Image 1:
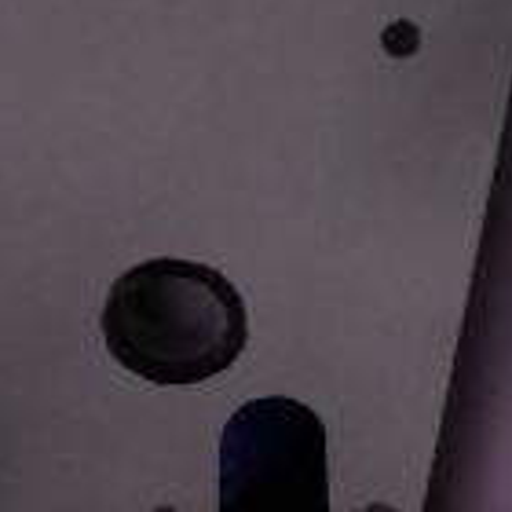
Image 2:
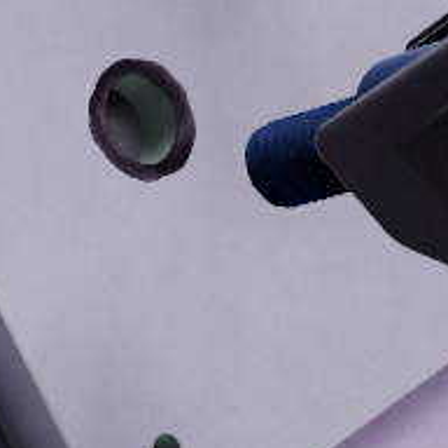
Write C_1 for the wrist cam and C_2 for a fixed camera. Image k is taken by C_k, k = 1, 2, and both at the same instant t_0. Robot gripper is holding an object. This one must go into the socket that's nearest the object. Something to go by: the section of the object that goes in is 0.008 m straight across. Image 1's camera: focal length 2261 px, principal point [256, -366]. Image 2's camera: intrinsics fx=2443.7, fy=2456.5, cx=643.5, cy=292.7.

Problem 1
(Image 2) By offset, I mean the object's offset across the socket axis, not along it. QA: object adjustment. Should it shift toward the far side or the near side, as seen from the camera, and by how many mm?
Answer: Far side, 6.0 mm

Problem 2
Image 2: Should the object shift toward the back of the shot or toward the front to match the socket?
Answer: Toward the back

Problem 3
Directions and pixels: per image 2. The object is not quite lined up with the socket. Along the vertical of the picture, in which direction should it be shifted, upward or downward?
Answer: Upward

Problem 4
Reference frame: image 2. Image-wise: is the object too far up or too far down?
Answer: Too far down
